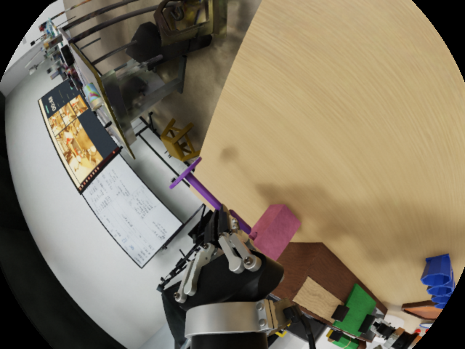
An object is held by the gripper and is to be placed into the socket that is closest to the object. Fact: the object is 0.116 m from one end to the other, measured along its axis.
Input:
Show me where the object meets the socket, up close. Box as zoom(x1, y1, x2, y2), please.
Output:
zoom(180, 180, 280, 280)
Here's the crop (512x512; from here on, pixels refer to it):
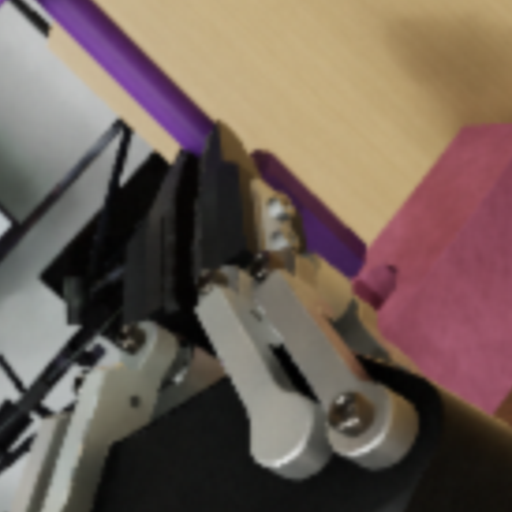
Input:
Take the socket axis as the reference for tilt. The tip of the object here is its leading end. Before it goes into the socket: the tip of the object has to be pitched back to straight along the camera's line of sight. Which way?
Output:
Toward the lens
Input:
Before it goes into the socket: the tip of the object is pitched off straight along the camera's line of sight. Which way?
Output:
Away from the lens
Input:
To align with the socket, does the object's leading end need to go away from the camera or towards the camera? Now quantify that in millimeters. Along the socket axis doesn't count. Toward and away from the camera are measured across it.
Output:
Can't tell exactly from this view: probably between 2 mm towards and 8 mm away. I'd look again from closer, or from another side.
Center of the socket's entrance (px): [366, 295]
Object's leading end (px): [341, 270]
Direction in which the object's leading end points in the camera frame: [0.66, 0.72, 0.23]
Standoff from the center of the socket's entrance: 12 mm
